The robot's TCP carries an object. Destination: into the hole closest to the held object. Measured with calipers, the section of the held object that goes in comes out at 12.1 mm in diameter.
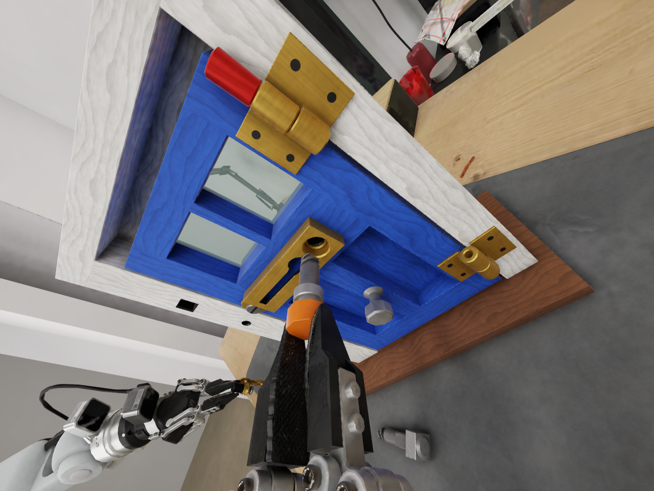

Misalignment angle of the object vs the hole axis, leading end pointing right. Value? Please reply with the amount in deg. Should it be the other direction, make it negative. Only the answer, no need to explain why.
3
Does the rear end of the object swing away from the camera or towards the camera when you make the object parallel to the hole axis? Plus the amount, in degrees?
Towards, 1°
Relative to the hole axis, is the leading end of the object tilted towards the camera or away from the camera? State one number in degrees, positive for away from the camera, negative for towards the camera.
-1
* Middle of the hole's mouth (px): (316, 247)
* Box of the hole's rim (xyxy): [303, 237, 329, 256]
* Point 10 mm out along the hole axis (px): (317, 257)
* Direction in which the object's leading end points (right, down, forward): [-0.02, -0.68, 0.74]
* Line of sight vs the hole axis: 42°
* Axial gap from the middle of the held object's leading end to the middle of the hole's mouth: 0.65 cm
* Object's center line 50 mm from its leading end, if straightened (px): (312, 320)
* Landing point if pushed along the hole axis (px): (310, 246)
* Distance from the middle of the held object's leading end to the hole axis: 0.44 cm
